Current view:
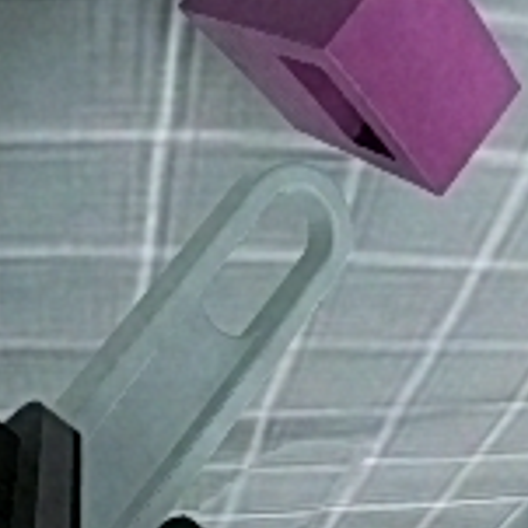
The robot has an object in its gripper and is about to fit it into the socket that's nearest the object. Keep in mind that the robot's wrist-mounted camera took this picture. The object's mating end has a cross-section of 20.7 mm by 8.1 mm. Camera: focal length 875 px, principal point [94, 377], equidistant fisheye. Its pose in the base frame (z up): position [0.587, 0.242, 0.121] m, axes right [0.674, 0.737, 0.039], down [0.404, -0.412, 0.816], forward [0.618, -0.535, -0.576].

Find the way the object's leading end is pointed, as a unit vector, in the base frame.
[0.14, 0.74, -0.66]
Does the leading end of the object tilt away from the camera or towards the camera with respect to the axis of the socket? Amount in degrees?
13 degrees away
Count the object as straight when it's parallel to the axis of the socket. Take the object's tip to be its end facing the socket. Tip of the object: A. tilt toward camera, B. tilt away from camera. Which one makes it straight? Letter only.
A
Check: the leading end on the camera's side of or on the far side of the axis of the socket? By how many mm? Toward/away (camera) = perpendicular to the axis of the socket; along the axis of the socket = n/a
Can't tell exactly from this view: somewhere between 14.0 mm to the camera's side and 4.0 mm to the camera's side. A closer look or another angle would help.
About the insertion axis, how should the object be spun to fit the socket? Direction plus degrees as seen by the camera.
CW 14°
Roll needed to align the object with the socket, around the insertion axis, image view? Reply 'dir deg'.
cw 14
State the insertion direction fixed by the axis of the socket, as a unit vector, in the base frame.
[0.00, 0.85, -0.52]
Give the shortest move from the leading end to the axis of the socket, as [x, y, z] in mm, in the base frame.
[0.3, -4.4, -7.2]
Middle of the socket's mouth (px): [337, 107]
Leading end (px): [324, 182]
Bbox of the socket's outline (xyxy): [272, 51, 399, 163]
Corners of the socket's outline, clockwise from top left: [272, 51], [321, 67], [399, 163], [351, 141]
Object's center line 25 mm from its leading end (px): [228, 308]
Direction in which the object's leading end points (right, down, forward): [0.62, -0.78, 0.08]
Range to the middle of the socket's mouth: 14.4 cm
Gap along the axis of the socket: 12.3 mm
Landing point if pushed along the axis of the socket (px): [371, 120]
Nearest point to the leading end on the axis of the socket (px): [292, 166]
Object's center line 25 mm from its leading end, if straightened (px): [223, 310]
